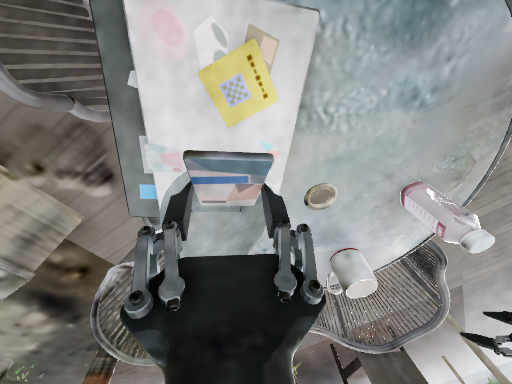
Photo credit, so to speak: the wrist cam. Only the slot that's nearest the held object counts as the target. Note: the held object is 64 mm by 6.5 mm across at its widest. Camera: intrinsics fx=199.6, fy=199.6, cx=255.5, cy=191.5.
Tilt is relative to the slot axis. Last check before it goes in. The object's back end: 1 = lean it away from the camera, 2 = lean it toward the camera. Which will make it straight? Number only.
1
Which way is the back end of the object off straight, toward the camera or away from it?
Toward the camera, by 1.5°.
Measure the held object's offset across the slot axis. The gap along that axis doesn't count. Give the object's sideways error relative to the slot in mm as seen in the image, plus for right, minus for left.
+14.9 mm
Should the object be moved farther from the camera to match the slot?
Yes
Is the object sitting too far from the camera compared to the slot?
No
